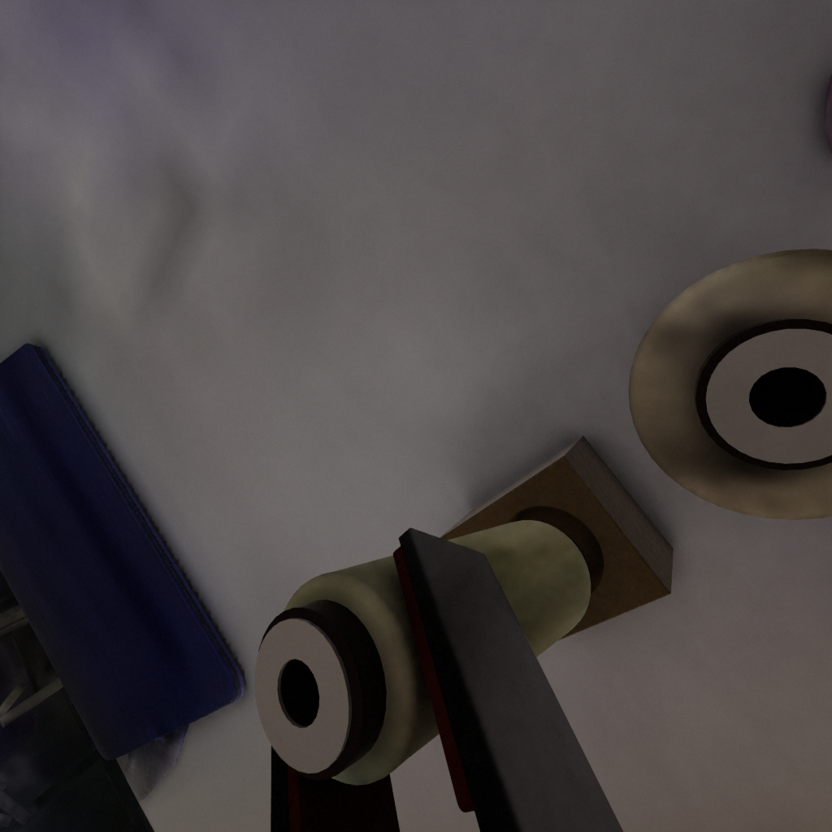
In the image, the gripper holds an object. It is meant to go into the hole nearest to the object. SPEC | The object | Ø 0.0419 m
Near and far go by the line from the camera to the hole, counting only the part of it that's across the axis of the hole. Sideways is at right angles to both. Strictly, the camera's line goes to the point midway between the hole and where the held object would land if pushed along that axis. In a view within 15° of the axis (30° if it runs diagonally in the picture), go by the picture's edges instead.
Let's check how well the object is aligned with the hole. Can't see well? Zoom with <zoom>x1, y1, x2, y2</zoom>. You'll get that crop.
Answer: <zoom>210, 352, 690, 832</zoom>
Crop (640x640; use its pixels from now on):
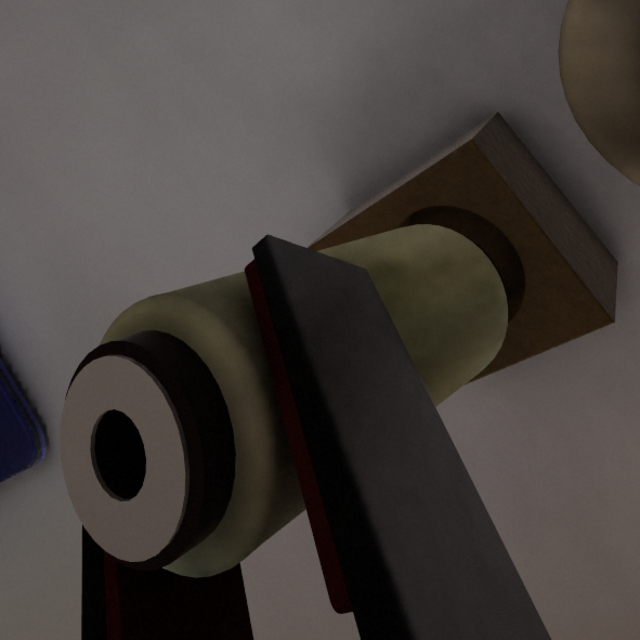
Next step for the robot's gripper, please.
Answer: Tilt the object's rear end 11 degrees right and 12 degrees away from the camera, pivoting on its leading end. Move the object 4 mm away from the camera. Then guide it straight in.
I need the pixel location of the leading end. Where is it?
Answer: [439, 296]
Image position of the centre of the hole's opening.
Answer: [452, 271]
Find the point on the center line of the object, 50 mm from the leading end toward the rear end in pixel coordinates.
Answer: [361, 333]
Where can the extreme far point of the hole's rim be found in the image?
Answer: [423, 320]
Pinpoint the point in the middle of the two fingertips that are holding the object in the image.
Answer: [224, 339]
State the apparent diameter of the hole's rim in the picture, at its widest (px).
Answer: 147 px
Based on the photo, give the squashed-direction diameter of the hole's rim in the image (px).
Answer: 118 px
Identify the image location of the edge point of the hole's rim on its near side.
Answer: [484, 217]
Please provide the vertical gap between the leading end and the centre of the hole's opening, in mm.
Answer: 24 mm
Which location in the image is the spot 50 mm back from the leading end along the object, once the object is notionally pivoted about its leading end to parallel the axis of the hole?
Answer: [377, 400]
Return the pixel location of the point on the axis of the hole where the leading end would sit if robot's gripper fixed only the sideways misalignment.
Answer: [432, 305]
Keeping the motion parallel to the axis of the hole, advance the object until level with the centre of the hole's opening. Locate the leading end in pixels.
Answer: [459, 262]
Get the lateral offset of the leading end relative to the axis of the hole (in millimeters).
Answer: 4 mm
